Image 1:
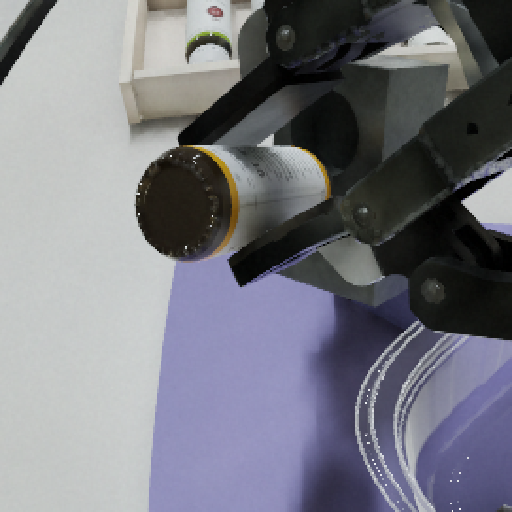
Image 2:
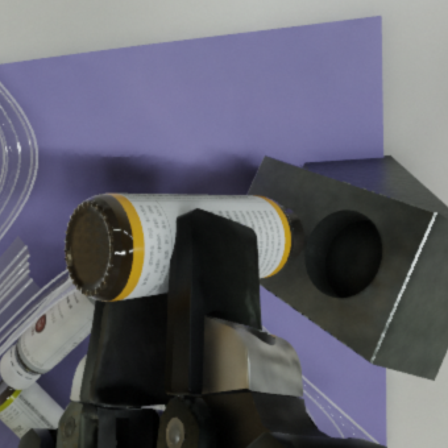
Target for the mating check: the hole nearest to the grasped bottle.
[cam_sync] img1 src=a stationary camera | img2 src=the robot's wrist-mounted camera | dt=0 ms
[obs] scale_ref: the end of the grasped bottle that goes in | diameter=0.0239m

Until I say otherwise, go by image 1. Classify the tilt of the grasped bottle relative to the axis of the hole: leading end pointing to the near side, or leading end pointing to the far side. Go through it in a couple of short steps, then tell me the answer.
If it were straight, the grasped bottle would be seen about 42° from end-on
It's seen about 24° from end-on
Its back end leans 42 - 24 = 18° to the near side, so its leading end points to the far side
So: far side
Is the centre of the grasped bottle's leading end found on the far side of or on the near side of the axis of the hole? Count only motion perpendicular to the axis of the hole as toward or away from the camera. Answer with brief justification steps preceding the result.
Image 1: leading end at [305, 189], hole at [323, 132]
Image 2: leading end at [279, 234], hole at [341, 252]
Let g be the gap along the axis, d the offset away from image 1's camera, and s the offset downward in image 1
s ≈ 14.9 mm
In image 1 it looks 8.2 mm out along the axis: 0.64 g + 0.77 d - 0.04 s = 8.2
In image 2 it looks 2.7 mm across the axis (down is positive): -0.95 d + 0.32 s = 2.7
Solving: g = 11.1 mm, d = 2.2 mm
So: far side
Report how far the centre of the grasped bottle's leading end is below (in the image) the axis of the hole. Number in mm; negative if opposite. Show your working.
Leading end at [305, 189], hole at [323, 132]
Gap along the axis ≈ 11.2 mm
Pushed straight in, it lands at [328, 182]
Its miss has a component of 49.7 px toward the bottom of the picture
Scale that way ≈ 3.34 px/mm
Offset = 49.7 / 3.34 = 14.9 mm
So: 14.9
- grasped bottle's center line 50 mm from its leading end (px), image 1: [220, 199]
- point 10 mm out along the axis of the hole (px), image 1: [302, 136]
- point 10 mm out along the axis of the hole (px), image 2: [320, 243]
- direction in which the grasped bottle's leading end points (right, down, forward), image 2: [0.76, 0.10, 0.65]
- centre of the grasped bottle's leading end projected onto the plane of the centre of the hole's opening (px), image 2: [302, 244]
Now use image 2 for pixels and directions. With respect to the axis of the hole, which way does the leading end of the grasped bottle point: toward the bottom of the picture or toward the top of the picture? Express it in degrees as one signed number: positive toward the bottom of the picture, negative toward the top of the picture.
-16
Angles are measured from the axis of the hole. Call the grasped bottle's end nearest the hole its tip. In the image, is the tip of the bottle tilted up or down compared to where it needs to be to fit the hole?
up
